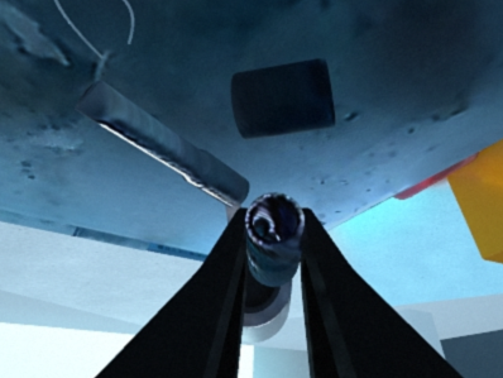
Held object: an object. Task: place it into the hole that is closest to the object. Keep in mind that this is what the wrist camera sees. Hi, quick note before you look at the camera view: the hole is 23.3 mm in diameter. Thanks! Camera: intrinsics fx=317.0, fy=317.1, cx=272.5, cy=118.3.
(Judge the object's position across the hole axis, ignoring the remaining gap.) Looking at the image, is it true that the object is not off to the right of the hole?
No
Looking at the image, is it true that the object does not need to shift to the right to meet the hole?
Yes
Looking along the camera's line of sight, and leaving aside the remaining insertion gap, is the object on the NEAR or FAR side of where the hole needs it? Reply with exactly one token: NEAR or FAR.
NEAR
